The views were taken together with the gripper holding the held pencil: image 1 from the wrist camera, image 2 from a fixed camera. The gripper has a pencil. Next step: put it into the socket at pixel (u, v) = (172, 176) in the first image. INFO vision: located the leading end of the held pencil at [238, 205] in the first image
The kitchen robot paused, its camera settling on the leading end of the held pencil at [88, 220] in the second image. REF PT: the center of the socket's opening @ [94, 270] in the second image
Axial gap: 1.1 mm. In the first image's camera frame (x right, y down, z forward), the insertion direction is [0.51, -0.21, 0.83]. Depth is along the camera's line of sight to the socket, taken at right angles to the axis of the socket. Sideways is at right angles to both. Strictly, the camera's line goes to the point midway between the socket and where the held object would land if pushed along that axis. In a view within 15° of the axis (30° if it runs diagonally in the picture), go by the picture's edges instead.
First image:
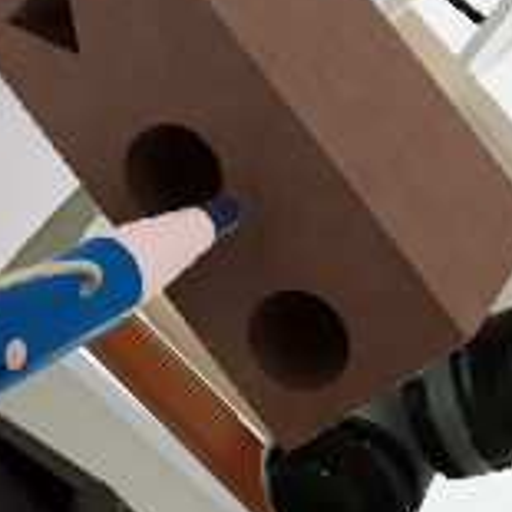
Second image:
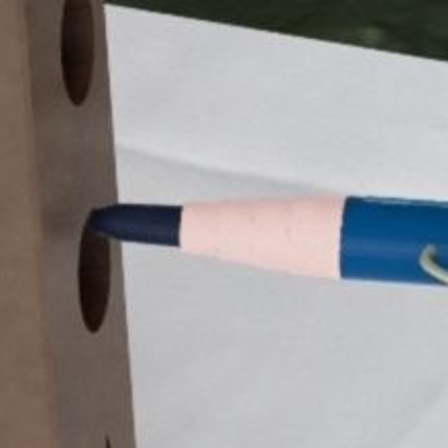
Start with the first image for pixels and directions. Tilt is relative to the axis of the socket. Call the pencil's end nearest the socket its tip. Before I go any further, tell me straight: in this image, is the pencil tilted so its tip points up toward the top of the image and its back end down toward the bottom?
No
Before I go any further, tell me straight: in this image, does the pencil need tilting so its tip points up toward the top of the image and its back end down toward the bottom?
Yes
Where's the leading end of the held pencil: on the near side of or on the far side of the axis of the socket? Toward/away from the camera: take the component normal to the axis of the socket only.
near side
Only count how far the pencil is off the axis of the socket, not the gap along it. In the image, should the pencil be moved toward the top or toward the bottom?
Top
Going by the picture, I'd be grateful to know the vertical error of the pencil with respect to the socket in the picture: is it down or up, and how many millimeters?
Down, 5.8 mm
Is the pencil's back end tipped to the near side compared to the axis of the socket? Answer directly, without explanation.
no
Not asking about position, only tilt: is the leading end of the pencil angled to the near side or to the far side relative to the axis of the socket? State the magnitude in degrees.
near side, 4 degrees
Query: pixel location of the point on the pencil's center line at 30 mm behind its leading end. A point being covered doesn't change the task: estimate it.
[44, 310]
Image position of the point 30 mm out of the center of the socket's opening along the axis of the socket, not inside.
[3, 284]
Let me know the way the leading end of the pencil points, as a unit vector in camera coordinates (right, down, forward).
[0.60, -0.18, 0.78]
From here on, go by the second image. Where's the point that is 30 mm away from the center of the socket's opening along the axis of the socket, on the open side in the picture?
[443, 276]
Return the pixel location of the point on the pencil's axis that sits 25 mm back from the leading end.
[387, 241]
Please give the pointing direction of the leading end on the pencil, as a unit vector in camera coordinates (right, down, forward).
[-1.00, -0.07, 0.05]
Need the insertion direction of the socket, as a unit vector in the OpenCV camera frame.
[-0.99, -0.01, 0.14]
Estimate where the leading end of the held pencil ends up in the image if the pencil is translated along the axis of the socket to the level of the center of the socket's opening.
[75, 219]
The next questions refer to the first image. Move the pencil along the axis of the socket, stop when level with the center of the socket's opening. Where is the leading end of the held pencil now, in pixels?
[243, 201]
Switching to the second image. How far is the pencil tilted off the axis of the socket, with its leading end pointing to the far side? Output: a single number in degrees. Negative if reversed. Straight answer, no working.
-5
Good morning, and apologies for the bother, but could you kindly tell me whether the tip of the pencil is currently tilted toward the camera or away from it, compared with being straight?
Toward
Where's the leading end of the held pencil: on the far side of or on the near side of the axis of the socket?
near side
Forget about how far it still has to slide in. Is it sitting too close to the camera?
Yes
